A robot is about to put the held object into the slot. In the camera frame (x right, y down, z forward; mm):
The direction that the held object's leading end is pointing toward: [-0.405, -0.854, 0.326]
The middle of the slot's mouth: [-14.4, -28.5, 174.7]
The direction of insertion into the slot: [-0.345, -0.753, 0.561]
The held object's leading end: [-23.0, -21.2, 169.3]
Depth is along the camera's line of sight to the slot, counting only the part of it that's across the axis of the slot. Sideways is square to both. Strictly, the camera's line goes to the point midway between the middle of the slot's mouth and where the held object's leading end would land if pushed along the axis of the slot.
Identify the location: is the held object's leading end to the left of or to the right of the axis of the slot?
left
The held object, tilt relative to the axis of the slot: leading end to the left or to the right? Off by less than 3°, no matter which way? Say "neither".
neither
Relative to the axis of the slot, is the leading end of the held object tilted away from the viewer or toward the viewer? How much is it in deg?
15° toward
